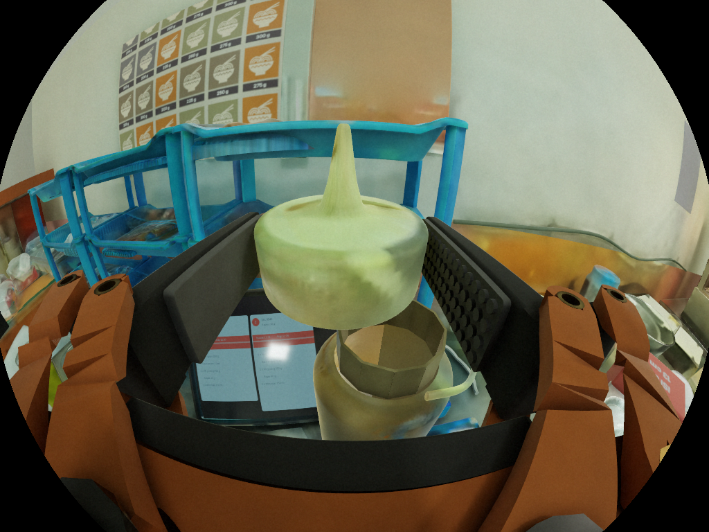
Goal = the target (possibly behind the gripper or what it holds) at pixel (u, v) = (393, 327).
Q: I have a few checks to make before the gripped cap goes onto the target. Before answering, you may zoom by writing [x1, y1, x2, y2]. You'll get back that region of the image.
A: [40, 60, 470, 490]
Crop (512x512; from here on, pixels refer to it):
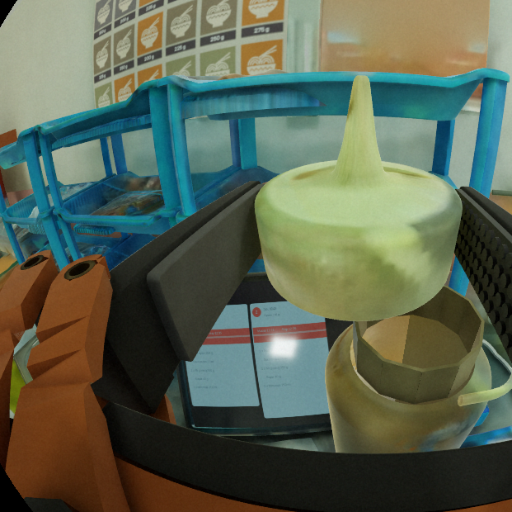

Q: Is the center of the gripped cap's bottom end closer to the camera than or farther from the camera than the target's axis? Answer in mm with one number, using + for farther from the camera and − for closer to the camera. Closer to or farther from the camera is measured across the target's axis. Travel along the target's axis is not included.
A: -7.0

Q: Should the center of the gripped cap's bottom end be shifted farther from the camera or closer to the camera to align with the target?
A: farther

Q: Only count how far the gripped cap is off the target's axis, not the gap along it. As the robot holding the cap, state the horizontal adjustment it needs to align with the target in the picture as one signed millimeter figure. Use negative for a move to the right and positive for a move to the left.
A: -26.5 mm

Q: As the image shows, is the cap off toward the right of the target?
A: No

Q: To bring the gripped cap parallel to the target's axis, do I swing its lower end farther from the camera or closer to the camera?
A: closer

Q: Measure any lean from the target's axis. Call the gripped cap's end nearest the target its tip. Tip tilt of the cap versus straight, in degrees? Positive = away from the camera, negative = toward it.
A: +3°
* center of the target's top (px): (420, 318)
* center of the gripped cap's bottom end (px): (357, 255)
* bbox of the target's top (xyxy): [353, 279, 484, 371]
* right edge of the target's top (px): (484, 322)
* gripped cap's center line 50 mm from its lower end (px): (360, 107)
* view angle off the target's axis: 48°
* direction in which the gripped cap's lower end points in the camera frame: [-0.04, 0.85, 0.53]
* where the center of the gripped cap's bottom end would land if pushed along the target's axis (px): (356, 323)
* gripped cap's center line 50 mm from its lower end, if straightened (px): (361, 107)
